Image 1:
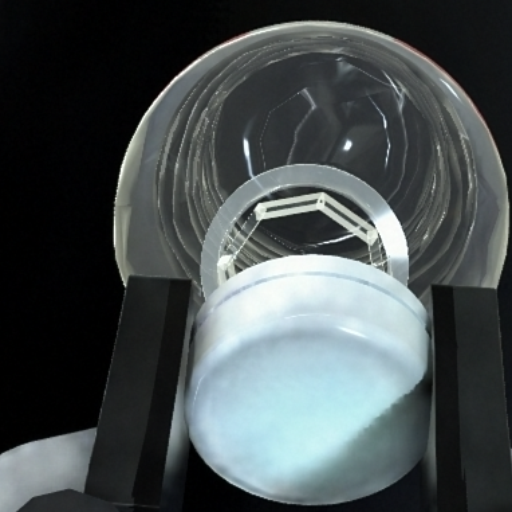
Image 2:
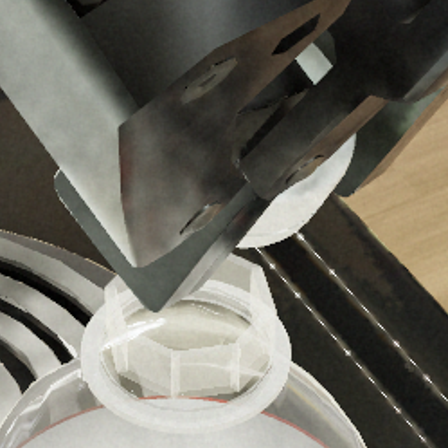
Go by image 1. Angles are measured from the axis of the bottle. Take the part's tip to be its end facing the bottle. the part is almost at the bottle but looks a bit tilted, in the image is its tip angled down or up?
its tip is angled up.
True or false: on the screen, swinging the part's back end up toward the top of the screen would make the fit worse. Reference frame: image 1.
False
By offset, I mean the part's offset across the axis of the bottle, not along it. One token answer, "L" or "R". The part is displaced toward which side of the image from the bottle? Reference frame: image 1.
R
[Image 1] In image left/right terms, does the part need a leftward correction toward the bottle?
Yes
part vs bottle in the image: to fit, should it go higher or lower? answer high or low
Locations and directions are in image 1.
high
